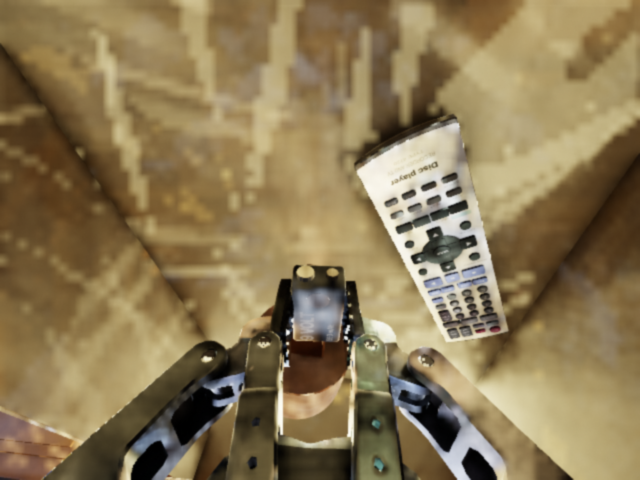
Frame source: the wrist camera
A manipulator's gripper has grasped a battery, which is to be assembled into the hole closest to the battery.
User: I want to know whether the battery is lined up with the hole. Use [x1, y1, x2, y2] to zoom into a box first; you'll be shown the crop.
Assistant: [230, 250, 370, 390]
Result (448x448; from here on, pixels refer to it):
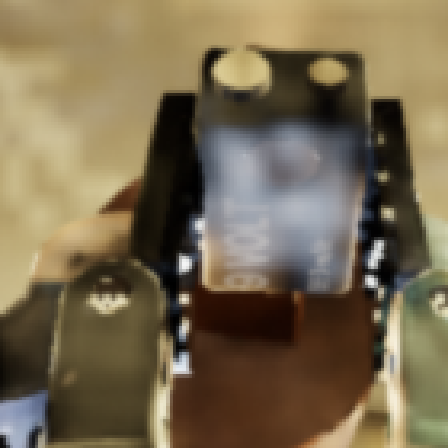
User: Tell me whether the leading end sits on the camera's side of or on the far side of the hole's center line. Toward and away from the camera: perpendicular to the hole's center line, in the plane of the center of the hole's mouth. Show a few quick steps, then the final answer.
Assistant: Leading end at [277, 253], hole at [231, 285]
Gap along the axis ≈ 8.5 mm
Pushed straight in, it lands at [272, 277]
Its miss has a component of 15.7 px away from the camera
Scale that way ≈ 4.94 px/mm
Offset = 15.7 / 4.94 = 3.2 mm
So: far side
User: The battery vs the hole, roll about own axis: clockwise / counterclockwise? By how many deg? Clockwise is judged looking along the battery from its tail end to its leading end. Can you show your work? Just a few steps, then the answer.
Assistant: Across its leading end, its midline runs from [206, 251] to [347, 255]
Matched to the hole, that would run from [207, 246] to [347, 261]
So it's rolled about 5° counterclockwise
So: 5 degrees counterclockwise
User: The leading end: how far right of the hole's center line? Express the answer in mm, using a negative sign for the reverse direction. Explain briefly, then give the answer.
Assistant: Leading end at [277, 253], hole at [231, 285]
Gap along the axis ≈ 8.5 mm
Pushed straight in, it lands at [272, 277]
Its miss has a component of 38.6 px right
Scale that way ≈ 5.29 px/mm
Offset = 38.6 / 5.29 = 7.3 mm
So: 7.3
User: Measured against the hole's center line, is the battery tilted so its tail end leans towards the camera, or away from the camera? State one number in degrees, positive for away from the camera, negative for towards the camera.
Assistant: 2
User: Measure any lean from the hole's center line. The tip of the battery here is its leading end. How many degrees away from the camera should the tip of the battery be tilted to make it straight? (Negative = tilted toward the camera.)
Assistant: 2°
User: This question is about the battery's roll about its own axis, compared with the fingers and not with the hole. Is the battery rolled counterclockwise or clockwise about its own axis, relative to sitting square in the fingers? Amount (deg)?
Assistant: 0 degrees
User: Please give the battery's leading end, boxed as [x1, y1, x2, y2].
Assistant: [202, 212, 348, 298]
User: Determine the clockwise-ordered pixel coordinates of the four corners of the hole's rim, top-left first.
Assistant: [169, 230], [308, 252], [299, 346], [147, 322]
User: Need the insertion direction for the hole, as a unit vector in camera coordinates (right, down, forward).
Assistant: [-0.11, 0.75, 0.65]
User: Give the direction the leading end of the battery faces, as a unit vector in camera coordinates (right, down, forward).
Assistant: [-0.03, 0.78, 0.63]
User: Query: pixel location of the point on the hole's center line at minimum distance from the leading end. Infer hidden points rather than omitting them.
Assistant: [234, 262]
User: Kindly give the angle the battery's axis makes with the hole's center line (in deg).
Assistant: 5
